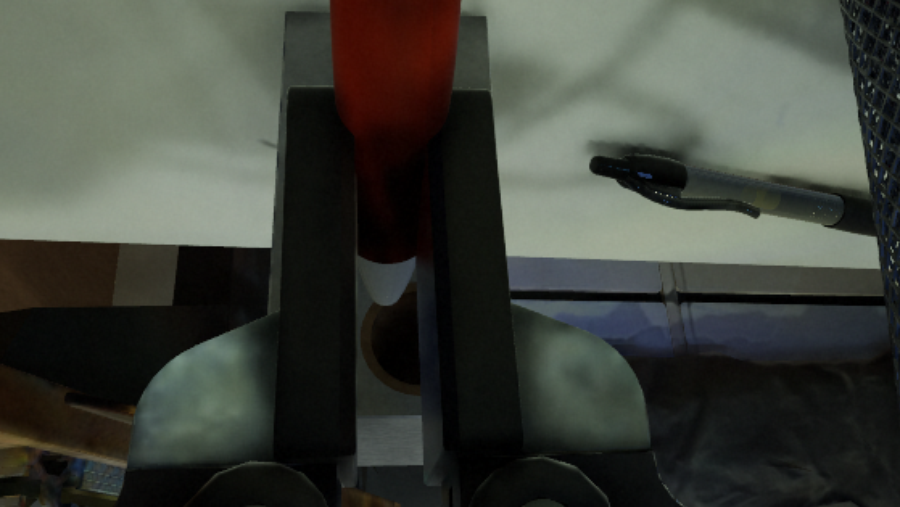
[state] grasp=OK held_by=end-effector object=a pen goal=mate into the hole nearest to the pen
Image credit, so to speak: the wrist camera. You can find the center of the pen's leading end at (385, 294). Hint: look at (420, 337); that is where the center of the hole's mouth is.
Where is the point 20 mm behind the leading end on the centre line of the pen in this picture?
(387, 207)
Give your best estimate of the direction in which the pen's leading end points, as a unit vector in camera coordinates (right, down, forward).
[-0.06, 0.52, 0.85]
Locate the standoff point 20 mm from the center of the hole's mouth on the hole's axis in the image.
(427, 293)
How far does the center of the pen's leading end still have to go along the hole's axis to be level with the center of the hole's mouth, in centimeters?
2.38 cm
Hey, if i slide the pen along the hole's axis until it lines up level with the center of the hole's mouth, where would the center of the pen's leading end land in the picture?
(383, 346)
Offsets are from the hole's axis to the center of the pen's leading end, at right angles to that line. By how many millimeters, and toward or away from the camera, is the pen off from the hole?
2.3 mm toward the camera.
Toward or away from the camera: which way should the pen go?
Away from the camera
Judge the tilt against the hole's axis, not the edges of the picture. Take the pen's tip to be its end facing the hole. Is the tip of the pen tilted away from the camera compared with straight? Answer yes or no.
no
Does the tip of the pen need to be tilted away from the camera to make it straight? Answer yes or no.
yes
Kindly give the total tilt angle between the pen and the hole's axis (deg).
8.9
